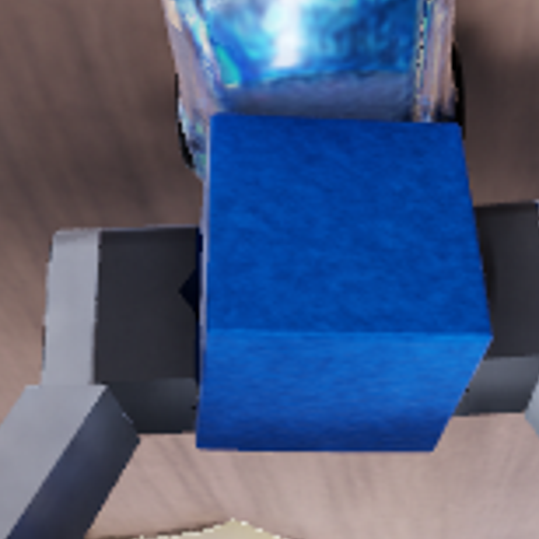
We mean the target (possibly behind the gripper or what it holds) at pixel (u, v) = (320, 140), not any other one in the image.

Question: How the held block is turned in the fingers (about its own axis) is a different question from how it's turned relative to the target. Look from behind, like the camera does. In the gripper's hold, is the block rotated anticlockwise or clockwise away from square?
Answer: It's rotated clockwise by 10 degrees.
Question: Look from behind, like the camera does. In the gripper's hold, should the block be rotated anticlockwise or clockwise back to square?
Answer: It should be rotated anticlockwise by 10 degrees.
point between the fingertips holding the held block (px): [320, 229]
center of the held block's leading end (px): [321, 191]
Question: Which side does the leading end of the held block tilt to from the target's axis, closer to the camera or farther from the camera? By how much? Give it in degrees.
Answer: farther, 5°
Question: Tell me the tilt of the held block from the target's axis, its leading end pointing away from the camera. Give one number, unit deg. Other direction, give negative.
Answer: 5
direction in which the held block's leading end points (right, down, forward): [-0.01, -0.72, 0.69]
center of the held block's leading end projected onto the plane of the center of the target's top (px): [320, 175]
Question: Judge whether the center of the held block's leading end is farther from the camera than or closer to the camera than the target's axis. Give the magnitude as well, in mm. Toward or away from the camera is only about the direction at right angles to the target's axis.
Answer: farther, 7 mm
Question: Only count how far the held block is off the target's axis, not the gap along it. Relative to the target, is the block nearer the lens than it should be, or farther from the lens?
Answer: Farther
